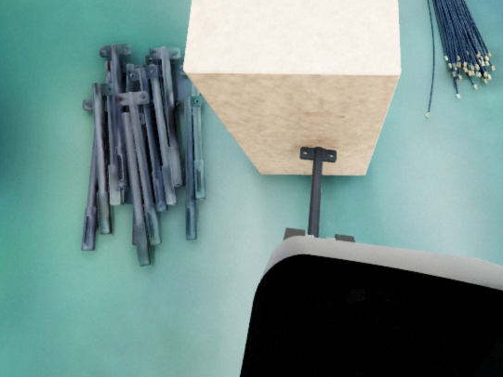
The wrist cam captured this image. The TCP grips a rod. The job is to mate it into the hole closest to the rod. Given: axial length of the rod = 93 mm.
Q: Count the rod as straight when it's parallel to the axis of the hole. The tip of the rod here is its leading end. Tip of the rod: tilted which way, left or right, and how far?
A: 2° to the right
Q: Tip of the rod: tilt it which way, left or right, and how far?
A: 2° to the left
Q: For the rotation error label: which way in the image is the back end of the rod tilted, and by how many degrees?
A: Left, 2°
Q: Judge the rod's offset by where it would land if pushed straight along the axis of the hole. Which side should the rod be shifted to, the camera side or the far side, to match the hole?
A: The far side, 2 mm.
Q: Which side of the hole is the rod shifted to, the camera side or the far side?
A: The camera side, 2 mm.
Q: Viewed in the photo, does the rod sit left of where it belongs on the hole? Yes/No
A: Yes
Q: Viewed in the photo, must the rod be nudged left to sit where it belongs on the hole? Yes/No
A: No
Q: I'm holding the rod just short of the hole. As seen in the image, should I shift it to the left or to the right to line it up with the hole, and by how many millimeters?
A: To the right, 2 mm
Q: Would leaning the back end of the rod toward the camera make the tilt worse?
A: Yes
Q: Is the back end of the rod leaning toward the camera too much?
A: Yes
